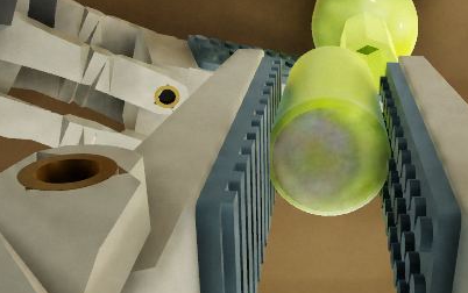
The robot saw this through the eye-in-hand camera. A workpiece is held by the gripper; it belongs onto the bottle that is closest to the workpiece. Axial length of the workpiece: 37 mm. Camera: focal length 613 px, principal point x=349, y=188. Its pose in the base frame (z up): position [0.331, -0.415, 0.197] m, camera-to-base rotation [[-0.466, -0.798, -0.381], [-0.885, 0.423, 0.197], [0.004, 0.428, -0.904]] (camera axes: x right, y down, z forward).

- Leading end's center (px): x=330, y=88
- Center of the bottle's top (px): x=369, y=68
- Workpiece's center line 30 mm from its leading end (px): x=328, y=144
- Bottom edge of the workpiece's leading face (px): x=331, y=130
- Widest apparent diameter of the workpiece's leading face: 88 px
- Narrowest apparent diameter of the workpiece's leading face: 85 px
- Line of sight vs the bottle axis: 14.4°
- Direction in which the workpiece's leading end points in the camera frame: [-0.02, -0.42, 0.91]
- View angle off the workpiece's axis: 15.4°
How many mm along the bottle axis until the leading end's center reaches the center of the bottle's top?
Can't tell exactly from nearly end-on: about 11 to 25 mm. A look from the side would settle it.
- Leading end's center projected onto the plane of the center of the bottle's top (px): x=332, y=66
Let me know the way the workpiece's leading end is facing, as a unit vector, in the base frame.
[0.00, 0.02, -1.00]
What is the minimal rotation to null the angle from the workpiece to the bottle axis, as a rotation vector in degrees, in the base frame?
[-1, 0, 0]
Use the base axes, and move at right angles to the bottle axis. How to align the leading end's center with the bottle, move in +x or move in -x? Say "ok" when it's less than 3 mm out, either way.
-x
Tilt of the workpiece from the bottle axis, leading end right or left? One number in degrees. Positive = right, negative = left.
-0.8
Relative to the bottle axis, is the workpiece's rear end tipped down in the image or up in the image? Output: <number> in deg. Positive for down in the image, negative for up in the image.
-0.7
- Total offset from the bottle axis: 7.8 mm
